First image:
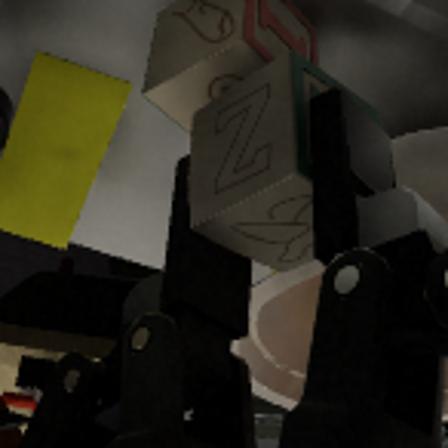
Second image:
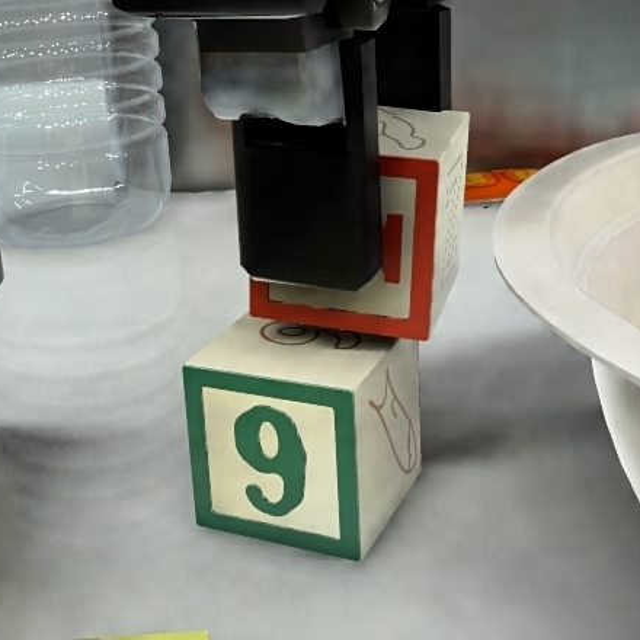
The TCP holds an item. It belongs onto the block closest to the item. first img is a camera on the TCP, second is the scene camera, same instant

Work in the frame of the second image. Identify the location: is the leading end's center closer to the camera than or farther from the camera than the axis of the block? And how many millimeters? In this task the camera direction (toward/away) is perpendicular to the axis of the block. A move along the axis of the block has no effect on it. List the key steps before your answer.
The second image: leading end at (358, 293), block at (303, 339)
The first image: leading end at (285, 112), block at (231, 105)
Let g be the gap along the axis, d the offset away from the second image's camera, and s the offset to the right in the second image
s ≈ 9.6 mm
In the second image it looks 7.3 mm out along the axis: 0.92 g + 0.39 d - 0.01 s = 7.3
In the first image it looks 0.7 mm out along the axis: 0.74 g - 0.61 d + 0.29 s = 0.7
Solving: g = 4.4 mm, d = 8.7 mm
Final answer: 8.7 mm farther

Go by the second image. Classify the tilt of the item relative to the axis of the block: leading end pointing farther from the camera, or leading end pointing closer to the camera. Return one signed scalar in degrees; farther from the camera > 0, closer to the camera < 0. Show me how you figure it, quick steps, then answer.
Leading end at (358, 293)
10 mm back along its center line: (360, 239)
If it were straight, that would be at (356, 238)
The difference has a component of 0.8 px closer to the camera
At about 1.87 px/mm, that's 0.8 / 1.87 = 0.4 mm
Its back end leans asin(0.4 / 10) = 2° that way, so its leading end points farther from the camera
Final answer: +2

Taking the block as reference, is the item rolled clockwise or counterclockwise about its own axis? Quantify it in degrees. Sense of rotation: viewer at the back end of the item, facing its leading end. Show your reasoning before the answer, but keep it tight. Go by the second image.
Across its leading end, its midline runs from (275, 282) to (445, 305)
Matched to the block, that would run from (280, 278) to (442, 309)
So it's rolled about 8° counterclockwise
Final answer: 8° counterclockwise
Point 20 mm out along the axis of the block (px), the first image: (225, 174)
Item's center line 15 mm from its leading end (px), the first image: (288, 168)
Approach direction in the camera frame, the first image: [0.10, -0.72, 0.69]
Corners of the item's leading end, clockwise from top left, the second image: (300, 252), (459, 272), (429, 343), (248, 317)
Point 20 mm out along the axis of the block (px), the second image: (297, 224)
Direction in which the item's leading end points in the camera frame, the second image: [0.00, 0.94, 0.34]
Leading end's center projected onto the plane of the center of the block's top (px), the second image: (359, 317)
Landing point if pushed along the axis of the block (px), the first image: (286, 97)

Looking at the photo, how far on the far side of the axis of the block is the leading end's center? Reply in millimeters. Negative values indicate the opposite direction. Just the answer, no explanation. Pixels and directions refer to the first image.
-3.1
